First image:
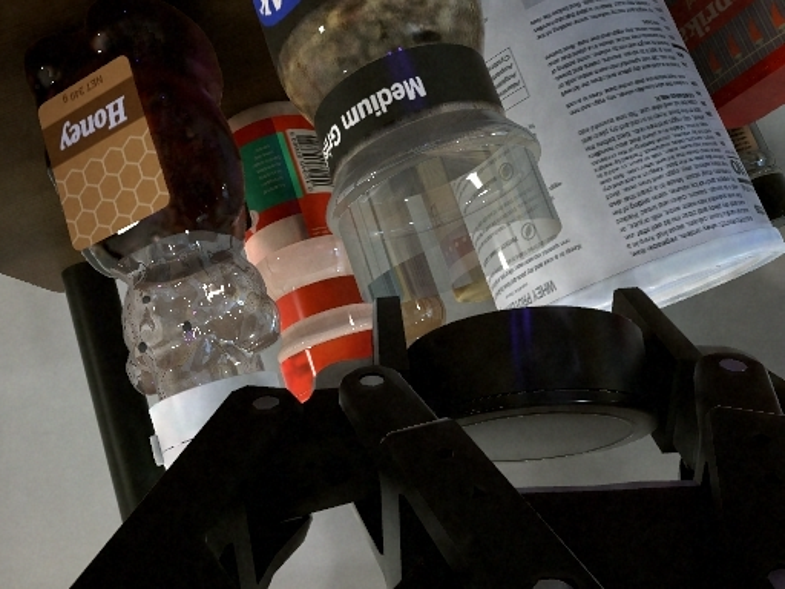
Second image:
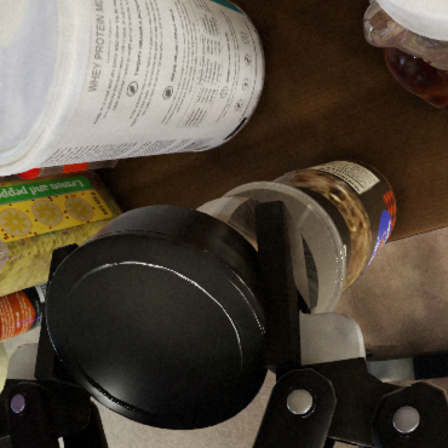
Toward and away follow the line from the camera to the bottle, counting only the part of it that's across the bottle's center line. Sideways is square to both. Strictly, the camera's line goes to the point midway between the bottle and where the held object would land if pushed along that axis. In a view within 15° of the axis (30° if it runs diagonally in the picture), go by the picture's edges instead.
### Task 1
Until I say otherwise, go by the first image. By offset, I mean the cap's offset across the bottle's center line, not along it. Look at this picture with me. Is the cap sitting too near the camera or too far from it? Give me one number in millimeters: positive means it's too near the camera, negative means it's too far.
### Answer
-2 mm

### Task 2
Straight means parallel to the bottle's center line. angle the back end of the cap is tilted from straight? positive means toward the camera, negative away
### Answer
+16°

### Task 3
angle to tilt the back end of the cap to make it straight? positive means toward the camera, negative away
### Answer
-16°

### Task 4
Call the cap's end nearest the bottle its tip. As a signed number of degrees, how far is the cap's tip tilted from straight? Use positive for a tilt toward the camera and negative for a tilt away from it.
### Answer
-16°

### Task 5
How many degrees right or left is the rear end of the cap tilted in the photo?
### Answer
13° left.

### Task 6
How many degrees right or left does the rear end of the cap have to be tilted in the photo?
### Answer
13° right.

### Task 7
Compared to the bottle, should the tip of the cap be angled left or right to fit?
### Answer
Left.

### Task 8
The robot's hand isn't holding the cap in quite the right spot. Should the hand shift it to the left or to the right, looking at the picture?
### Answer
It should shift it to the left.
